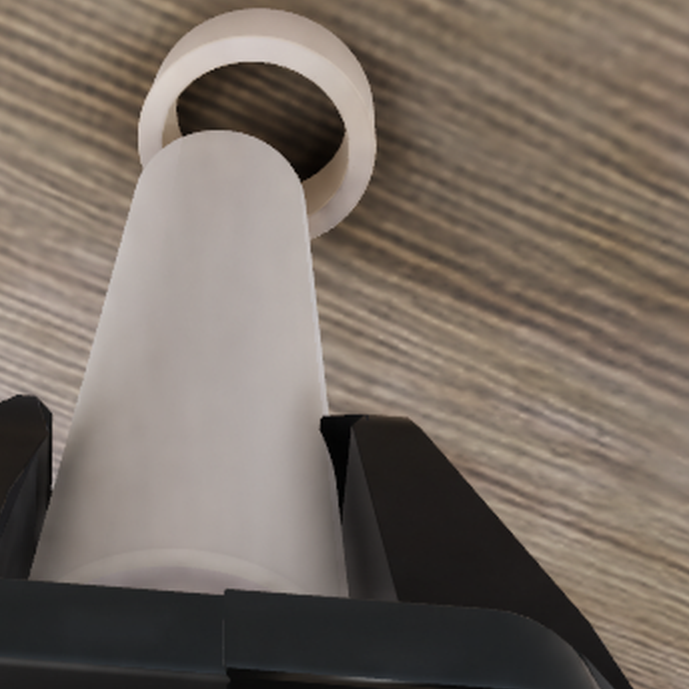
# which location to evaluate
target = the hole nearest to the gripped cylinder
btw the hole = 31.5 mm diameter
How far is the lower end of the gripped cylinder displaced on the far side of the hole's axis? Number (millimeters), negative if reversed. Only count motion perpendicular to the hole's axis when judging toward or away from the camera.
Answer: 10
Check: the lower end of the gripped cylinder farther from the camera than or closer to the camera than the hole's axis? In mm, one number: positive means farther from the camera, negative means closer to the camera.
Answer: 10
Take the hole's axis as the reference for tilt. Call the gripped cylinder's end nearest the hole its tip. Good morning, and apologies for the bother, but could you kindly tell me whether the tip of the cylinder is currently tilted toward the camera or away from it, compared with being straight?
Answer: Away
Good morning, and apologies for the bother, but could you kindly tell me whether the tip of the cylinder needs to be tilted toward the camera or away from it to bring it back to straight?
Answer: Toward
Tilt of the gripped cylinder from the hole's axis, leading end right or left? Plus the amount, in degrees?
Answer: Left, 4°
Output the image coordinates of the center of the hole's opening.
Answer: (254, 149)
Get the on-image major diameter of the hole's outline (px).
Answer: 187 px
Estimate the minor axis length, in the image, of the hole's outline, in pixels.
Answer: 165 px
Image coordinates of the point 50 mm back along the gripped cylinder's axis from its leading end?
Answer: (204, 395)
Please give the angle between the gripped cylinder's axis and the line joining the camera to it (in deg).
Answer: 27°
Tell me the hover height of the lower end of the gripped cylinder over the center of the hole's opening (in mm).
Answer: 5 mm
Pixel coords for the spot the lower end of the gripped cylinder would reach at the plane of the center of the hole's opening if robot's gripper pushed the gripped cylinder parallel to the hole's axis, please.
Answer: (222, 193)
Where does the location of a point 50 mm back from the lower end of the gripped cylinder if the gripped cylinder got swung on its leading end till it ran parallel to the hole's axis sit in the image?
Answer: (171, 413)
